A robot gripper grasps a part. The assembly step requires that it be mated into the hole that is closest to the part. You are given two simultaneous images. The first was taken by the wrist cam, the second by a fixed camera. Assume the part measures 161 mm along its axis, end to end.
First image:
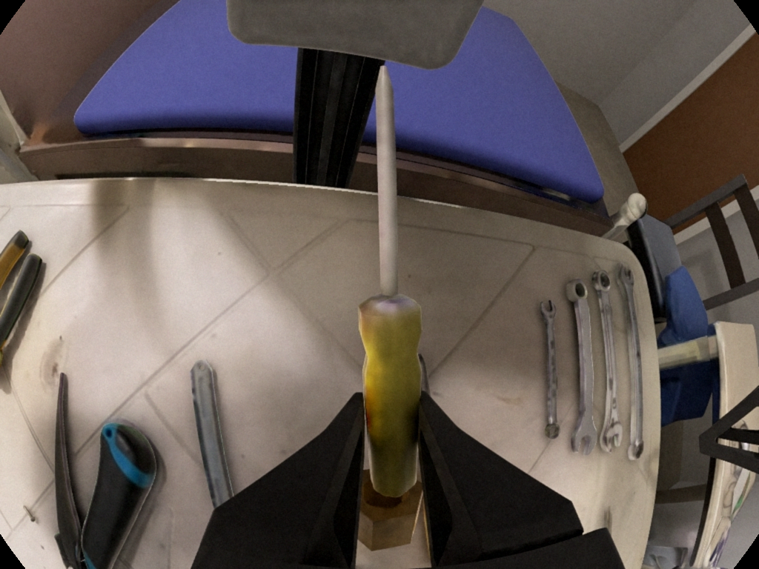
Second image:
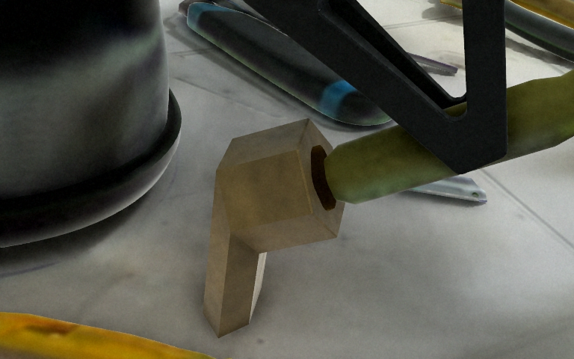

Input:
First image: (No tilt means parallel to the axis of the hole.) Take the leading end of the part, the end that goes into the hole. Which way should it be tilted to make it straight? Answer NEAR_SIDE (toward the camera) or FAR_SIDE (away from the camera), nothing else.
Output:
NEAR_SIDE
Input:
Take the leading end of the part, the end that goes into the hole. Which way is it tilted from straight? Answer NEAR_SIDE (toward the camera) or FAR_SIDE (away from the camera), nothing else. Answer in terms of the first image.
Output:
FAR_SIDE
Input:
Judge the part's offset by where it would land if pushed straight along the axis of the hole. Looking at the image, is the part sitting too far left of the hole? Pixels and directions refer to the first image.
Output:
No
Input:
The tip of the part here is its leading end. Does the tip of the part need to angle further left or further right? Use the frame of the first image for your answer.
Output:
Further left
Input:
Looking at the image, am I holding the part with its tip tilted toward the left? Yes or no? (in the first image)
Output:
No
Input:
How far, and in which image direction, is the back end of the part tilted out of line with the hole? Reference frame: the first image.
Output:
4° to the left
